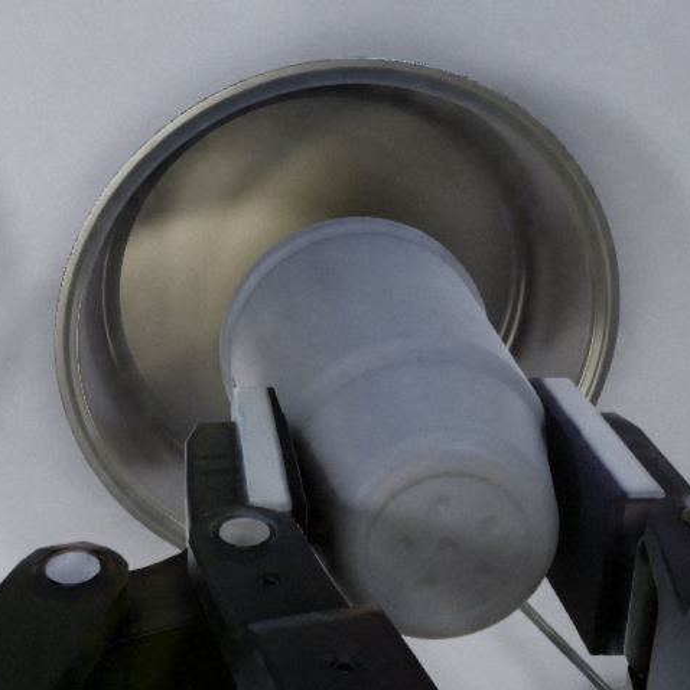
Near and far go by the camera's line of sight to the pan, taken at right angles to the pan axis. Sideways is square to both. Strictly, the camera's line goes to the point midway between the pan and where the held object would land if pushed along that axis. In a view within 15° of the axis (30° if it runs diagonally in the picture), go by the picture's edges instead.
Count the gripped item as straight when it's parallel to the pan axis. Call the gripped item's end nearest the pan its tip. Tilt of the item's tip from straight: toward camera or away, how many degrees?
Away, 5°
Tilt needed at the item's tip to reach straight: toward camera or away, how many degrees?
Toward, 5°
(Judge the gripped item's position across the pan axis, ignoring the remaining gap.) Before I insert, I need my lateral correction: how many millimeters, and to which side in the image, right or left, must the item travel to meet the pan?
1.8 mm, left
